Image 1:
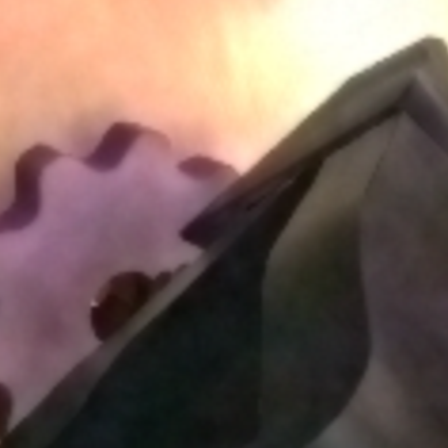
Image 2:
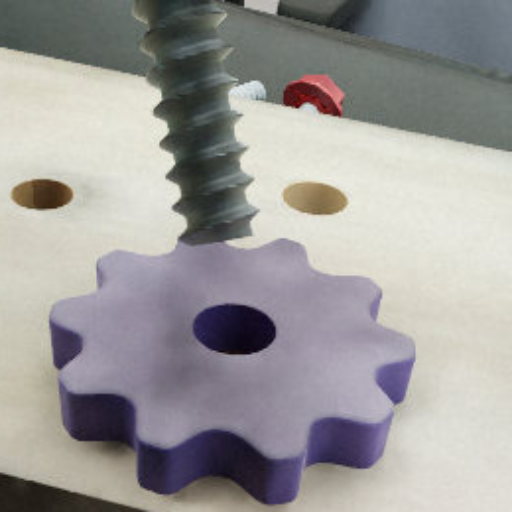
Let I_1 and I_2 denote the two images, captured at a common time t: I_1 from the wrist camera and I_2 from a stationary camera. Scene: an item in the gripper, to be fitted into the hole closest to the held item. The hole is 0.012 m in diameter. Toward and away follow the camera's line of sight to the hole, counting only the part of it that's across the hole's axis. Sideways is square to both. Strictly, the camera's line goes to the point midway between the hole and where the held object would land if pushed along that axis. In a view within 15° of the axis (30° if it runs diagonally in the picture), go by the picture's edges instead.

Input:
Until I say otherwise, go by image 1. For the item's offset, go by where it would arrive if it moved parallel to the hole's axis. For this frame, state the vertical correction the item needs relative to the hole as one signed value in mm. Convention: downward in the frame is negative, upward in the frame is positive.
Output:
-4 mm
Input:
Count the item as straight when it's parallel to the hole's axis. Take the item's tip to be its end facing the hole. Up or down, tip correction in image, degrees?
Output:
Up 33°
